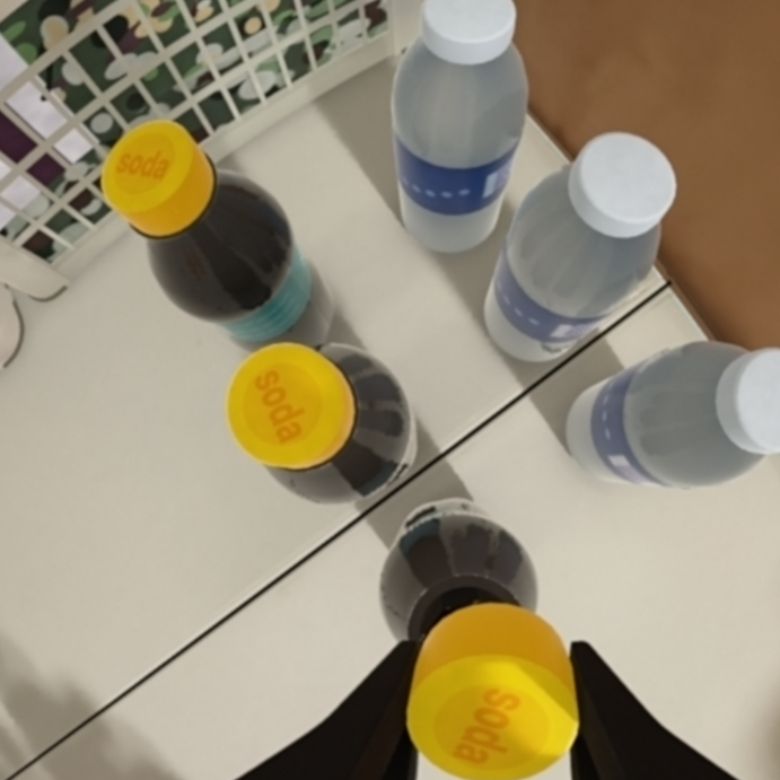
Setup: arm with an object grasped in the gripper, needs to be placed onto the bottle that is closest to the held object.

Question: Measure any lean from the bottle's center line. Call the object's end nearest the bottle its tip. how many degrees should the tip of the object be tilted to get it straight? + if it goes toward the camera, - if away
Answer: -12°
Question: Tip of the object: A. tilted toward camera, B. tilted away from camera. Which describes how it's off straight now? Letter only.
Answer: A
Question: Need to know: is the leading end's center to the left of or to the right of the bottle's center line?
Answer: right
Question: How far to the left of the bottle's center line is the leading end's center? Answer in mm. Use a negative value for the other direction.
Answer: -3.5
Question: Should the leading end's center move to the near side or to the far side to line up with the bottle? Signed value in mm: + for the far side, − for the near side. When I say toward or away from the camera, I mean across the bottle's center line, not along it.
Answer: 3.5
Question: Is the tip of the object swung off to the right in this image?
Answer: Yes.
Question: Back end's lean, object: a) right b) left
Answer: b
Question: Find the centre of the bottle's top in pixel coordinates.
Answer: [471, 650]
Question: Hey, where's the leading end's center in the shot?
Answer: [494, 667]
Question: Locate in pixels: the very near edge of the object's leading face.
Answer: [475, 604]
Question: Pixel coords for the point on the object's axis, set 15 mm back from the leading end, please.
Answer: [492, 715]
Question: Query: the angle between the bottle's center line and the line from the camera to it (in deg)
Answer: 18°
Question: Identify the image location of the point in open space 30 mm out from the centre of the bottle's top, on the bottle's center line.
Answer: [482, 700]
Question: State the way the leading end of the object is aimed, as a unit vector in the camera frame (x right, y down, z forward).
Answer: [0.01, -0.13, 0.99]
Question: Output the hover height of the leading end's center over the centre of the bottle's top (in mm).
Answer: 24.2 mm
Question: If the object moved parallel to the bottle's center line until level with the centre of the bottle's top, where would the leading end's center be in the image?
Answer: [482, 632]
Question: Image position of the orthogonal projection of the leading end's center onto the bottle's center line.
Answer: [480, 688]
